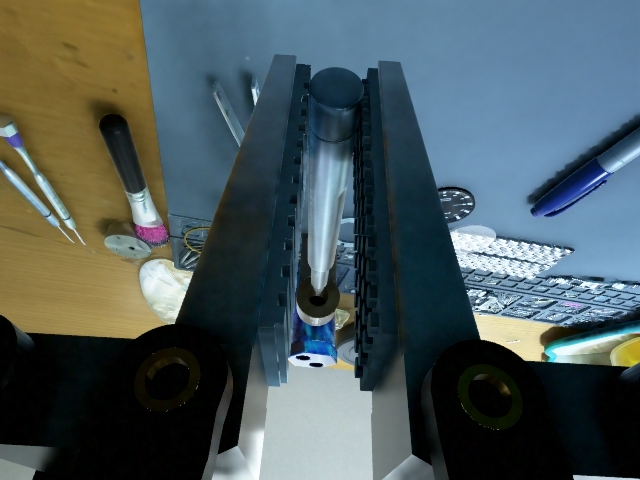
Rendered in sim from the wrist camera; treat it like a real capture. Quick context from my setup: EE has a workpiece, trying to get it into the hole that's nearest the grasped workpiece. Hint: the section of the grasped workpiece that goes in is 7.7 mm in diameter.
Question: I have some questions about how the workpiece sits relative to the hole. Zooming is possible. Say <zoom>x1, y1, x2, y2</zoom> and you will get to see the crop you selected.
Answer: <zoom>280, 230, 380, 330</zoom>
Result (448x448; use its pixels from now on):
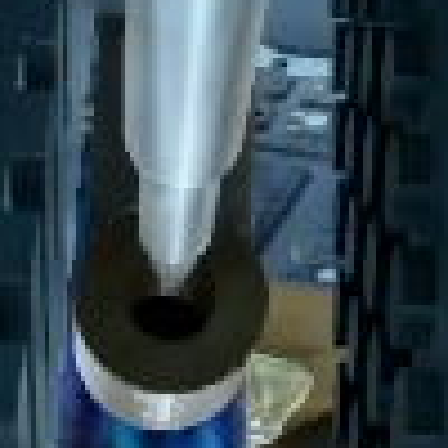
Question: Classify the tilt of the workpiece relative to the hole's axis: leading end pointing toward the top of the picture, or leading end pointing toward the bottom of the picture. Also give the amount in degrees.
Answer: 4 degrees down
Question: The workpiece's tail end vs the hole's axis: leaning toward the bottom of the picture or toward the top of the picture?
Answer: up
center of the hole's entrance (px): (171, 295)
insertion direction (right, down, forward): [-0.04, 0.33, 0.94]
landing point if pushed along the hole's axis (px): (170, 282)
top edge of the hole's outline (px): (171, 251)
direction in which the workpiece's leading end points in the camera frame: [-0.03, 0.40, 0.91]
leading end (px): (170, 279)
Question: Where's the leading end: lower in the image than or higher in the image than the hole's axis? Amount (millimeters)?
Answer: 2 mm higher
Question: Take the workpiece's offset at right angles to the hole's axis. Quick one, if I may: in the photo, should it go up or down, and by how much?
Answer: Down, 2 mm
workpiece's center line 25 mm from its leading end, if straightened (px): (180, 226)
